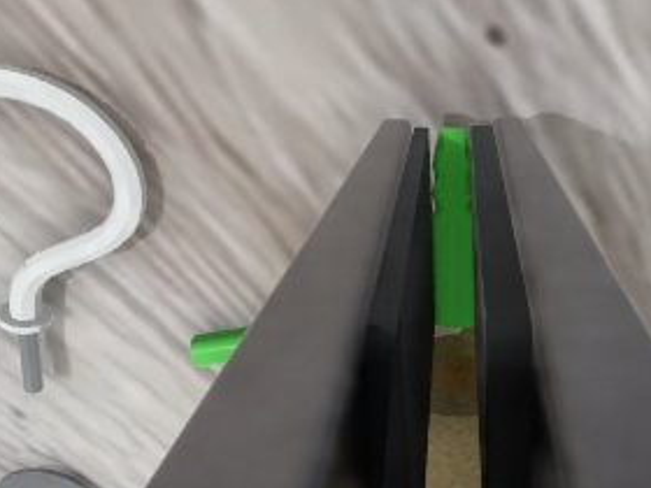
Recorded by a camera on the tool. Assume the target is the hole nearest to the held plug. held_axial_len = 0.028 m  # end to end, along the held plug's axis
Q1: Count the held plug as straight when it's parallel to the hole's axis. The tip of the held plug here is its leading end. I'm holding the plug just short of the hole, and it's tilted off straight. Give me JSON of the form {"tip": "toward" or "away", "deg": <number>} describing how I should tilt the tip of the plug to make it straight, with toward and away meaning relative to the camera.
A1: {"tip": "away", "deg": 23}

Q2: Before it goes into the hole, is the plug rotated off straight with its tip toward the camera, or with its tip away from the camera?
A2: It's rotated with its tip toward the camera.

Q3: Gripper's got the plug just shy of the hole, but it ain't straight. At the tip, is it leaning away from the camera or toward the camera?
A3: Toward

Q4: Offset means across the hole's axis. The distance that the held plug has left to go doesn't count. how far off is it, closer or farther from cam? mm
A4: farther, 4.2 mm

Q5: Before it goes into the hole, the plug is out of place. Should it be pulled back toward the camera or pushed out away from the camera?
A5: Pulled back
